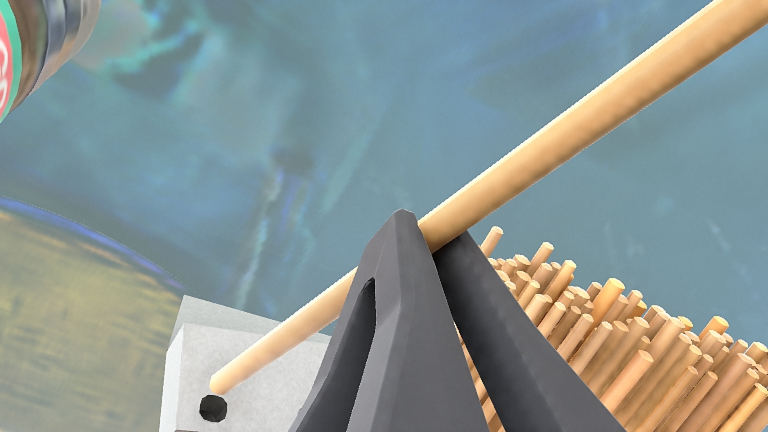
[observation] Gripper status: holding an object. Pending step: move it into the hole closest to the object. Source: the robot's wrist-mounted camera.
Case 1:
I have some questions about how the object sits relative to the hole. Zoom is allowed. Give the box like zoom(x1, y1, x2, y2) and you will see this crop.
zoom(160, 320, 270, 430)
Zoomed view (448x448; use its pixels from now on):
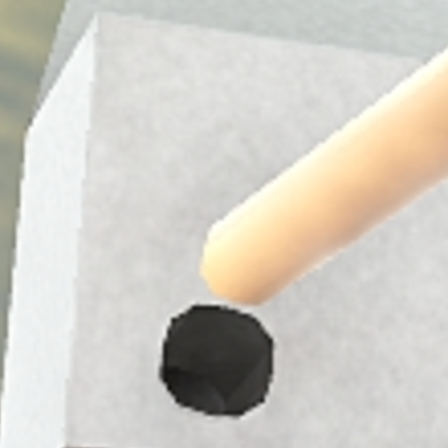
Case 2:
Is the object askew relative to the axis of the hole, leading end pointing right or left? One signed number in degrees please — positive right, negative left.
-2
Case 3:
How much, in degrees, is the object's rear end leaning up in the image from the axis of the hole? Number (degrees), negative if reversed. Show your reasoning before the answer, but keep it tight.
Leading end at (243, 262)
30 mm back along its center line: (365, 174)
If it were straight, that would be at (362, 105)
The difference has a component of 64.2 px down in the image
At about 12.47 px/mm, that's 64.2 / 12.47 = 5.1 mm
Its rear end leans asin(5.1 / 30) = 10° that way, so its leading end points up in the image
So: -10
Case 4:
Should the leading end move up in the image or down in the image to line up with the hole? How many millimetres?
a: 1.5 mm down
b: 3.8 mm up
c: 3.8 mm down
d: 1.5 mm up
a
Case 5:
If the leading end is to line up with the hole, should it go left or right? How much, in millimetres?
Right, 3.0 mm
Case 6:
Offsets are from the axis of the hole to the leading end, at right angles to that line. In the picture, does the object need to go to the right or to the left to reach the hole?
It needs to go to the right.
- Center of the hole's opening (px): (217, 360)
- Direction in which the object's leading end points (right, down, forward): [-0.46, 0.38, 0.80]
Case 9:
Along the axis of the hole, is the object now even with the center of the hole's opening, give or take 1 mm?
No
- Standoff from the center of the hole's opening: 16.5 mm
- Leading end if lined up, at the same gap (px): (276, 286)
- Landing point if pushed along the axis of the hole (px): (185, 337)
